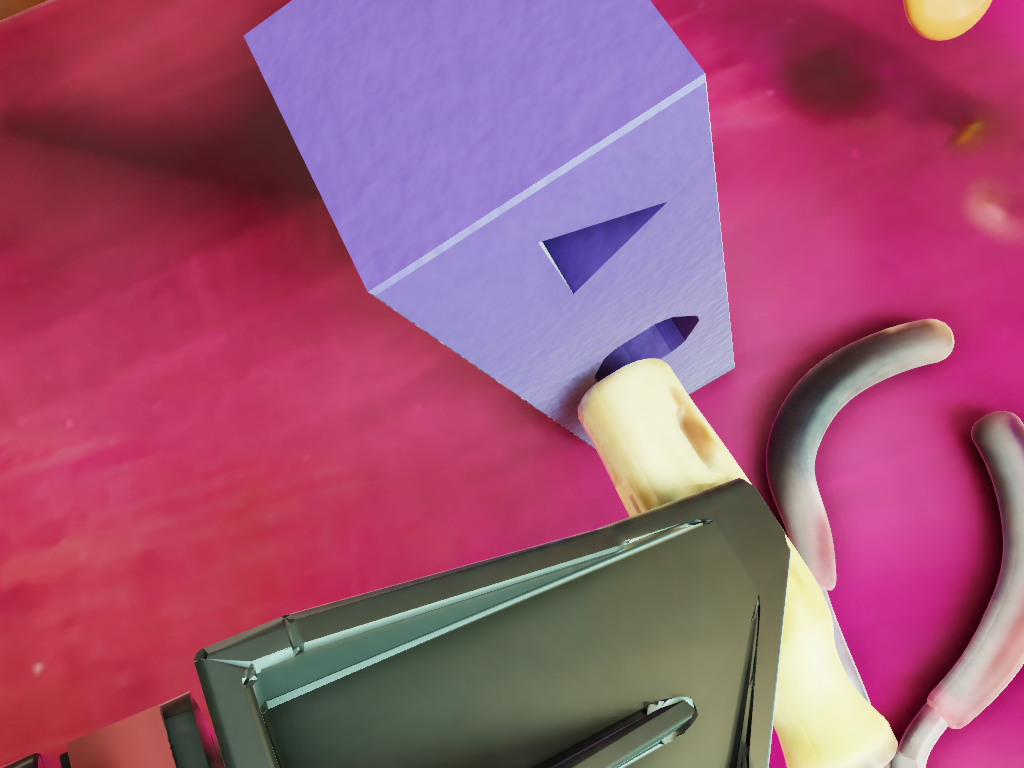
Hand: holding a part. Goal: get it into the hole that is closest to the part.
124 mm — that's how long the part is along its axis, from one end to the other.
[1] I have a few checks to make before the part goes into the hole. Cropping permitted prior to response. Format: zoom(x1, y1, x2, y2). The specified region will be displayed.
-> zoom(350, 140, 960, 750)
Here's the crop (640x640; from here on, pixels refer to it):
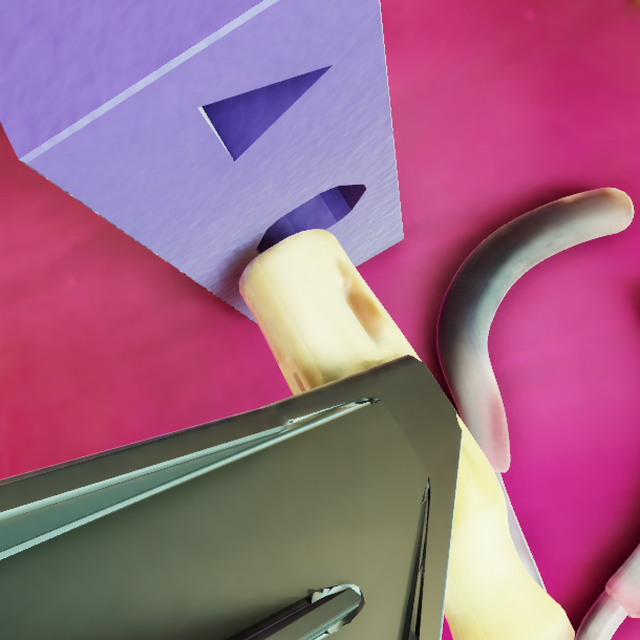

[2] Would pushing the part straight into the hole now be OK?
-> Not yet. Move the part 7.1 mm right and 2.9 mm to the far side. Then guide it straight in.
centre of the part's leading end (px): [281, 255]
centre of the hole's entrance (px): [310, 220]
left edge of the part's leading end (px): [236, 282]
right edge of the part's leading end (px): [327, 227]
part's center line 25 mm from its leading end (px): [363, 390]
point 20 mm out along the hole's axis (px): [374, 323]
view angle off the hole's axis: 73°
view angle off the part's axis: 75°
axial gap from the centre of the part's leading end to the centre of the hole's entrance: 3.4 mm
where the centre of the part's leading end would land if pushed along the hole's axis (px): [271, 237]
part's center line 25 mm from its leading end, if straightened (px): [361, 391]
